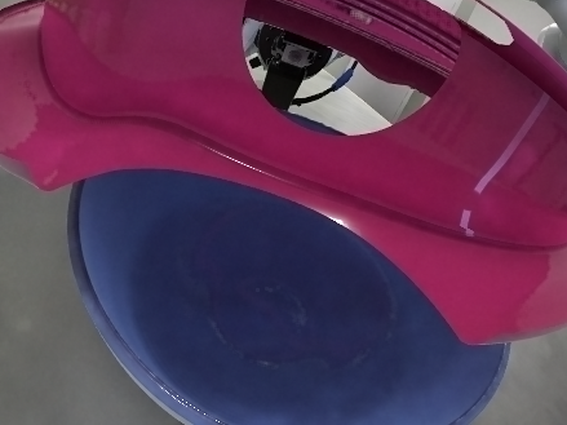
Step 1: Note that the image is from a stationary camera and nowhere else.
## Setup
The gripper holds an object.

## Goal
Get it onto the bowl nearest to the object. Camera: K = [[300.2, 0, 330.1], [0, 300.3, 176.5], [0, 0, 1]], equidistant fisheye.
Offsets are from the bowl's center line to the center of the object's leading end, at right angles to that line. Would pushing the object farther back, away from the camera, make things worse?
Yes
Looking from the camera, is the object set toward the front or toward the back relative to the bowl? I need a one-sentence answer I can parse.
It is set toward the back.
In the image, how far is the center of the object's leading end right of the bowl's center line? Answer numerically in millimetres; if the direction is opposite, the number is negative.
-18.6
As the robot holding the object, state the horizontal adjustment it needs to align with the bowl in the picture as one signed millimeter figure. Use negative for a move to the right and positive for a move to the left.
-18.6 mm
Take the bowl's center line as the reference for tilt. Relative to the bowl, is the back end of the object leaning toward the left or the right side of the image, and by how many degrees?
Toward the left side, 1.6 degrees
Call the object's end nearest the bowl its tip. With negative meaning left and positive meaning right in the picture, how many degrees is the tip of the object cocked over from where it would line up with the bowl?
1.6°
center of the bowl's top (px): (331, 201)
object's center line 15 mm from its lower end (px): (345, 37)
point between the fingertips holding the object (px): (303, 35)
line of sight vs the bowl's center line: 60.5°
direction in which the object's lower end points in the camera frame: [-0.40, 0.81, 0.43]
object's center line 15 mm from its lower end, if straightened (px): (346, 37)
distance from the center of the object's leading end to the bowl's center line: 22.1 mm
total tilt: 1.6°
